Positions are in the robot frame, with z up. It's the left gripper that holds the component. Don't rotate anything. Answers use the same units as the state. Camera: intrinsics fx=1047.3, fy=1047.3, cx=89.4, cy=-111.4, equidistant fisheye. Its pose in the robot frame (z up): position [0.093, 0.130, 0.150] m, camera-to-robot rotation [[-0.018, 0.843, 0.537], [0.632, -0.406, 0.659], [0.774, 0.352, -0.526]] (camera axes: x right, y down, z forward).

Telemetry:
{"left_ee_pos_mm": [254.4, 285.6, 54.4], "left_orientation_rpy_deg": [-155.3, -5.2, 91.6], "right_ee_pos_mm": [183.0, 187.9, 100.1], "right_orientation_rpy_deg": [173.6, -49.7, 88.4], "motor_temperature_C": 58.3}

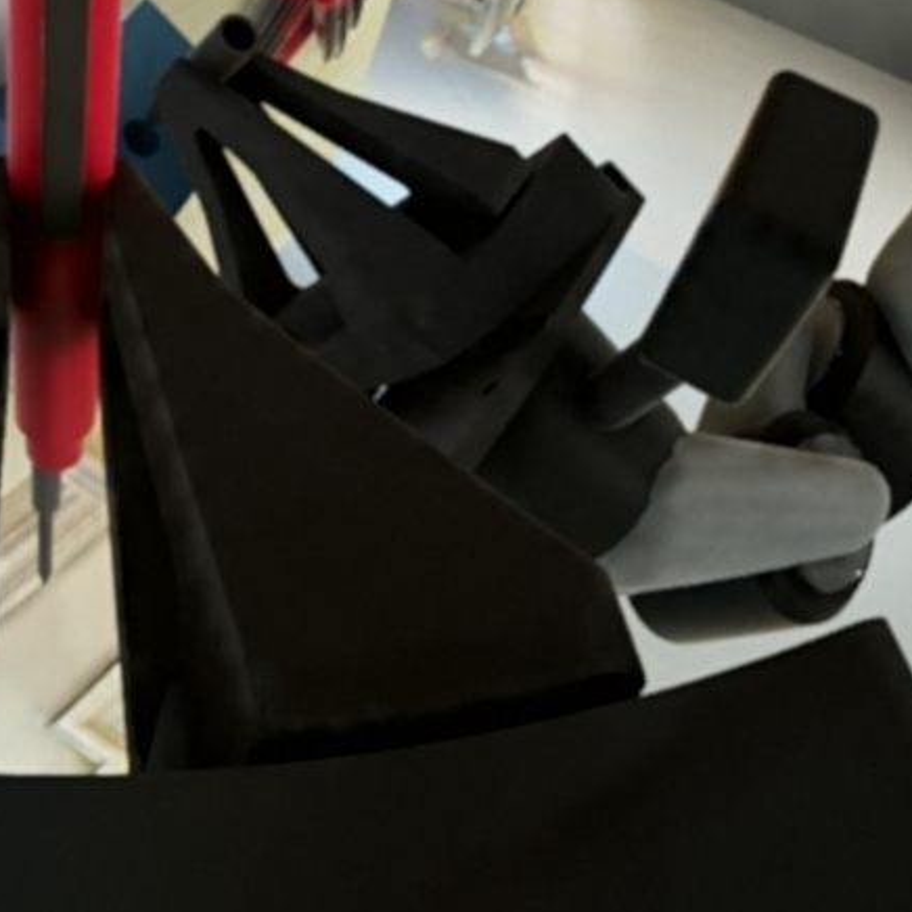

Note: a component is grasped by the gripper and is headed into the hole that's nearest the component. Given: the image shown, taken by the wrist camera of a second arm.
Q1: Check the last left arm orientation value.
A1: [-155.3, -5.2, 91.6]

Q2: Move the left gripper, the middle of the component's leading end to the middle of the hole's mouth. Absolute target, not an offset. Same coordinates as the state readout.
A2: [255.0, 281.5, 55.5]

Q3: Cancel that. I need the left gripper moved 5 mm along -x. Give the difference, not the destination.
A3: [-5.0, 0.0, 0.0]
